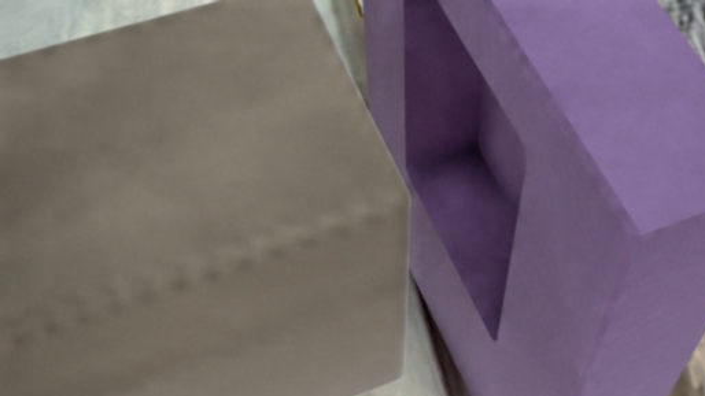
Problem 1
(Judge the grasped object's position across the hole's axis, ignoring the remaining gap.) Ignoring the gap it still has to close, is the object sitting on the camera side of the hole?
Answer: Yes
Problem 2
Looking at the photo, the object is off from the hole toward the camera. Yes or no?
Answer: Yes
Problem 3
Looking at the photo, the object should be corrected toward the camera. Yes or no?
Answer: No
